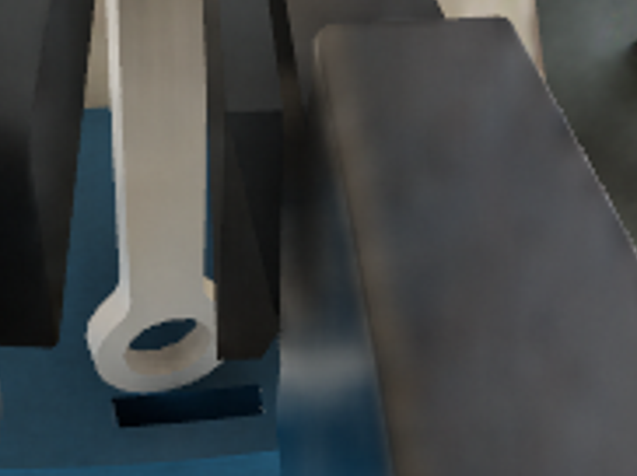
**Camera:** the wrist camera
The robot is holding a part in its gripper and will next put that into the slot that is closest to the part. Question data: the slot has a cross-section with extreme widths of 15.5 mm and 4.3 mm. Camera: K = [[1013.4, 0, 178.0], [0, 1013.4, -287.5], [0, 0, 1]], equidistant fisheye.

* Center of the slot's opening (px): (186, 407)
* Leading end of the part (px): (164, 377)
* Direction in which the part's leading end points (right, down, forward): [0.01, 0.96, 0.27]
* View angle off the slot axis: 38 degrees
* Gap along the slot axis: 1.4 mm
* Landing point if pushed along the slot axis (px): (165, 385)
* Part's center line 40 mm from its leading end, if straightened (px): (108, 75)
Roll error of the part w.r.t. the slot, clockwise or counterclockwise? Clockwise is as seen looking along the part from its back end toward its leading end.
Counterclockwise
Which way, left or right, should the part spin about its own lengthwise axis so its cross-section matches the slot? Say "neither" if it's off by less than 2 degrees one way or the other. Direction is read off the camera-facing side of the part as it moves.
Left
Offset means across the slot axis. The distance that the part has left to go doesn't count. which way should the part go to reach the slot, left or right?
right
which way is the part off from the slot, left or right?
left
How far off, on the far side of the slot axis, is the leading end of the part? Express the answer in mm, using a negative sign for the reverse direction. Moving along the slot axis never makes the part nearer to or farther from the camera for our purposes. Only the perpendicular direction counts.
3.6
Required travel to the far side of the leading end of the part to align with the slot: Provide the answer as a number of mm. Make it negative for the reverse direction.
-3.6
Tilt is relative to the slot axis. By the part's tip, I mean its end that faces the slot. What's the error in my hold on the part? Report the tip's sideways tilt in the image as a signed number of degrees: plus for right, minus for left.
-5°
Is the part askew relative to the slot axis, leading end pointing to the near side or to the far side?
Far side
